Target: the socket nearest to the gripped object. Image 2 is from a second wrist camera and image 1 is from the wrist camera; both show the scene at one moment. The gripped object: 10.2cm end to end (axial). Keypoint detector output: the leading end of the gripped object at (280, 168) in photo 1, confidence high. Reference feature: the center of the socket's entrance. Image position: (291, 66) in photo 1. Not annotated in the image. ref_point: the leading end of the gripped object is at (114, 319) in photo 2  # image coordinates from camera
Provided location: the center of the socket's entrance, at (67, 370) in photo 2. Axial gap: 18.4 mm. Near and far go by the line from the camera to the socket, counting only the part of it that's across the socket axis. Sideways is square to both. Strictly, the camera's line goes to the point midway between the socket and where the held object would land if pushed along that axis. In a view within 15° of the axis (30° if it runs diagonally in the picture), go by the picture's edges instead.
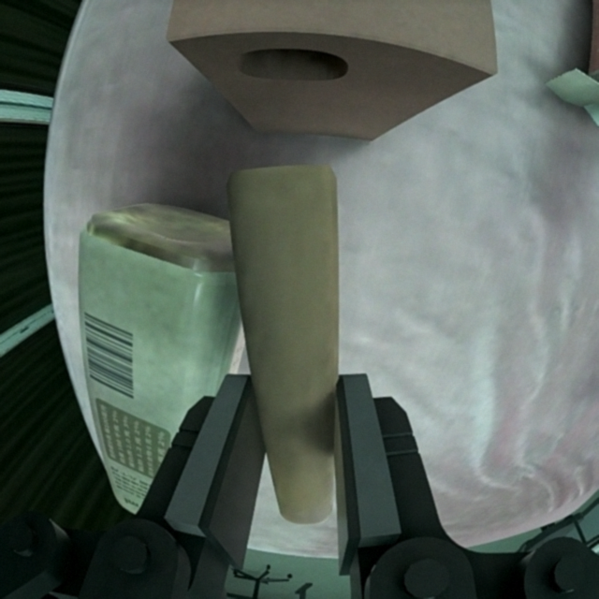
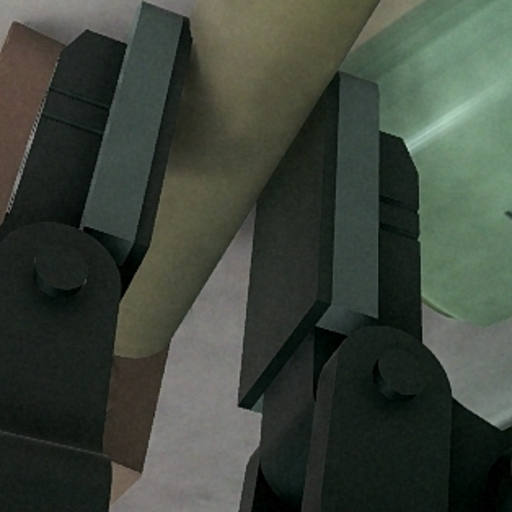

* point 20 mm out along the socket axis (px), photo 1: (283, 178)
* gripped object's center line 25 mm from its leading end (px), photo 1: (290, 309)
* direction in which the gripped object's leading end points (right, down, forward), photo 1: [-0.05, -0.92, -0.38]
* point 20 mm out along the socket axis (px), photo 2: (115, 311)
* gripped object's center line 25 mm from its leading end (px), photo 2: (165, 224)
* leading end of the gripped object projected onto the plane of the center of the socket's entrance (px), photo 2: (70, 372)
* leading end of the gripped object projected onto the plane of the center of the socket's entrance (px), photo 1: (288, 65)

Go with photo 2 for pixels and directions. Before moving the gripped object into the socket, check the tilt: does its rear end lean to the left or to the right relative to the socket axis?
left

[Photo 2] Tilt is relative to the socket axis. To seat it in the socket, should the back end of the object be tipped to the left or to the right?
right
